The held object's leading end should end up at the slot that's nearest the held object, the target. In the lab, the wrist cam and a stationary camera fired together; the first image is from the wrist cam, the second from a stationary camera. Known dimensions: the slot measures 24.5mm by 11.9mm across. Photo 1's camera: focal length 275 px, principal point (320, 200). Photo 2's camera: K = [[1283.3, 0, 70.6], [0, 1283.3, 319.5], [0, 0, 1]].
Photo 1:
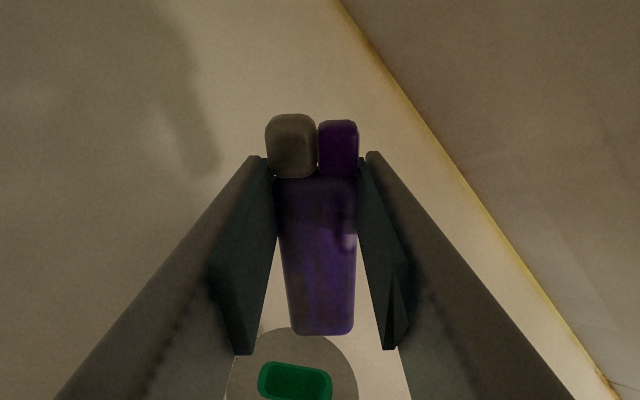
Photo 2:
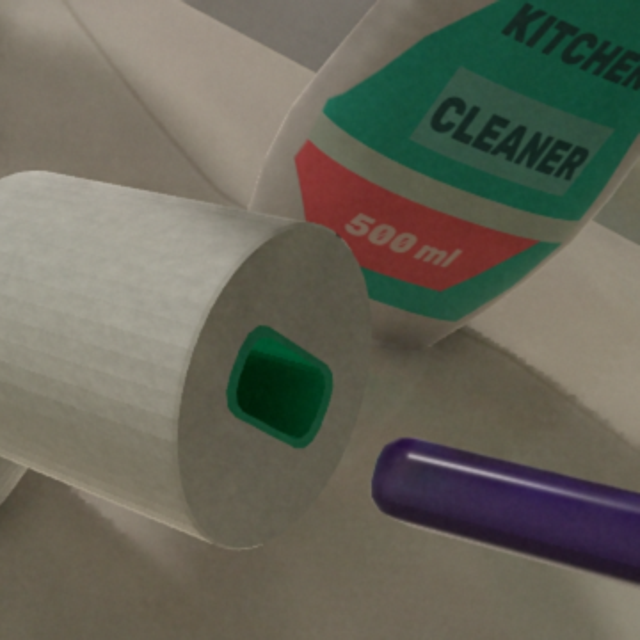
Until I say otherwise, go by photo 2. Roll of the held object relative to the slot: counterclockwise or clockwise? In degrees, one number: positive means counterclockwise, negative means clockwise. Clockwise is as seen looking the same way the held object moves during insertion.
3

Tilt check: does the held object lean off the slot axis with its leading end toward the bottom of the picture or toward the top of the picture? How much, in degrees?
Down, 4 degrees

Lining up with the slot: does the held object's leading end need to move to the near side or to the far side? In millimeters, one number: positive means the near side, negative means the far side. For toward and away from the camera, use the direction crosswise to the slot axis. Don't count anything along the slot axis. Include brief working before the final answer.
Photo 2: leading end at (382, 476), slot at (282, 389)
Photo 1: leading end at (322, 327), slot at (295, 383)
Let g be the gap along the axis, d the offset away from photo 2's camera, and s the offset downward in photo 2
s ≈ 7.6 mm
In photo 2 it looks 16.4 mm out along the axis: 0.85 g + 0.52 d - 0.01 s = 16.4
In photo 1 it looks 3.7 mm across the axis (right is positive): -0.96 d - 0.29 s = 3.7
Solving: g = 23.1 mm, d = -6.2 mm
So: -6.2

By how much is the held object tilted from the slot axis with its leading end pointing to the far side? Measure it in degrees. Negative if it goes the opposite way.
-15

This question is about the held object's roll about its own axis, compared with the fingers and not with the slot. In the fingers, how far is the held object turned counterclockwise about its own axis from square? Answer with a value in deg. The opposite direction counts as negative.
0
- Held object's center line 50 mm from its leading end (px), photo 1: (317, 219)
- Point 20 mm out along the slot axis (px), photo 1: (305, 349)
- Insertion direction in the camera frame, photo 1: [-0.22, 0.88, 0.42]
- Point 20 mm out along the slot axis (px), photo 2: (398, 424)
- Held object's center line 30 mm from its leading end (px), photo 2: (614, 536)
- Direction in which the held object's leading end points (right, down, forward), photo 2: [-0.87, -0.20, 0.44]
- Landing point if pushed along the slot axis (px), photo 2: (246, 430)
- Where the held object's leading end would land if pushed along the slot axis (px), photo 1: (310, 365)
